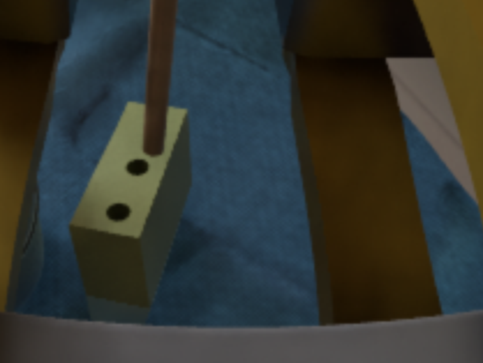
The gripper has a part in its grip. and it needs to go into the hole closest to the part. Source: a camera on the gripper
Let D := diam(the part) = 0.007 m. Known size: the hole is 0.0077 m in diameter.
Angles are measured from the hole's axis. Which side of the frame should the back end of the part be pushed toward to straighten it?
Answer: Left
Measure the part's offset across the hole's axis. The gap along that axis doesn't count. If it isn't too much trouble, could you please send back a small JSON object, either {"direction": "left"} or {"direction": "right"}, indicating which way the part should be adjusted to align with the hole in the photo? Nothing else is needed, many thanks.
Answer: {"direction": "left"}
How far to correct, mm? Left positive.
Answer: 5.6 mm
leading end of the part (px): [153, 148]
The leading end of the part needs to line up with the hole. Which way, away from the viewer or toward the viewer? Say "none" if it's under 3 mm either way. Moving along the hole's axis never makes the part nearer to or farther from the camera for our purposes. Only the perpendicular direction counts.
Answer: none
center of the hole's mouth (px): [137, 167]
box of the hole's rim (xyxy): [125, 159, 149, 175]
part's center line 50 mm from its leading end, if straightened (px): [140, 16]
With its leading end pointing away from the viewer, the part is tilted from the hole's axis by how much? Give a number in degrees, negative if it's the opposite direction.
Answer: 12
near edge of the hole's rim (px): [138, 175]
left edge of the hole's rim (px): [125, 168]
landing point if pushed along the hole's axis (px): [155, 167]
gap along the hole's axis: 8.7 mm
